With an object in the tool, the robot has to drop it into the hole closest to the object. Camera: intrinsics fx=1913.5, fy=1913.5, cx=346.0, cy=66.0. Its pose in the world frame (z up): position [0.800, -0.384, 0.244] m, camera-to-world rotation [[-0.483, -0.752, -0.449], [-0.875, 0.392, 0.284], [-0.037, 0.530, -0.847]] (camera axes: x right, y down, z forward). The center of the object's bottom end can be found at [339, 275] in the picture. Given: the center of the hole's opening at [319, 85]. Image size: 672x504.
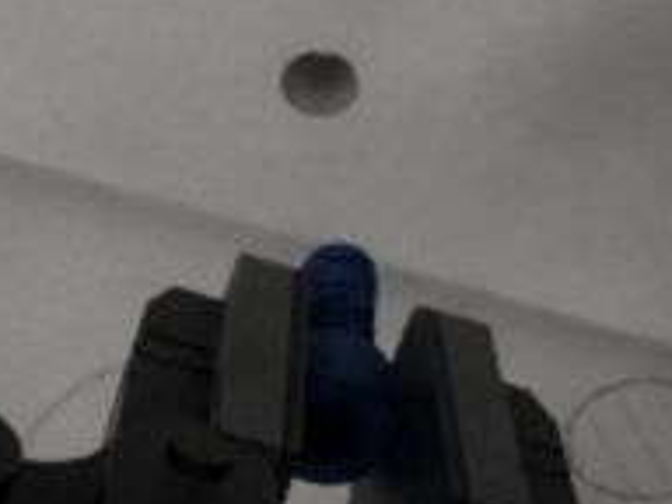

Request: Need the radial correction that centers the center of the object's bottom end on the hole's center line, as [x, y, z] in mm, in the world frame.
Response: [4.9, 1.4, 0.0]

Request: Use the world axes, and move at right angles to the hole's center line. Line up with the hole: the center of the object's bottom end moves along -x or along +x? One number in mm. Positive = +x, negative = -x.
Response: 4.9

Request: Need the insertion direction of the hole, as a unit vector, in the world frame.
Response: [0.00, 0.00, -1.00]

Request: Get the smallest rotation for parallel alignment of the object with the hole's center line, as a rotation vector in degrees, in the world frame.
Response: [-4, -7, 0]

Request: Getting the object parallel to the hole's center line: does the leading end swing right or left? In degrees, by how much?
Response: 1° left

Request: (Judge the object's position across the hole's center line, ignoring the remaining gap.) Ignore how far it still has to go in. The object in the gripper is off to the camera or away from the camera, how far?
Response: Away from the camera, 3.4 mm.

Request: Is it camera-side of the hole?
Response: No.

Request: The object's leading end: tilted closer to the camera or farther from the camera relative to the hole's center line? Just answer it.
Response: farther

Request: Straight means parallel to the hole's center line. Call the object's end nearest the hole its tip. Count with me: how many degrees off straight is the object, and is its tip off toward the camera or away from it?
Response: 8 degrees, away from the camera.

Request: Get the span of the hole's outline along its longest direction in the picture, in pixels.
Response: 77

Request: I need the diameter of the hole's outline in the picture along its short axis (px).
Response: 65

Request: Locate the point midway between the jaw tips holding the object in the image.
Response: [330, 411]

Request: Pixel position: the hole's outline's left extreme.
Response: [281, 82]

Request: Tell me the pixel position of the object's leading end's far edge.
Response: [336, 308]

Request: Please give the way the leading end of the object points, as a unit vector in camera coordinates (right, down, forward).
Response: [0.04, -0.41, 0.91]

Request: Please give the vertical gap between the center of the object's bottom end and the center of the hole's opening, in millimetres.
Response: 31.0

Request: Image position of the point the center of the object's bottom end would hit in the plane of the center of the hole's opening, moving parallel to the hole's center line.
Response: [350, 111]
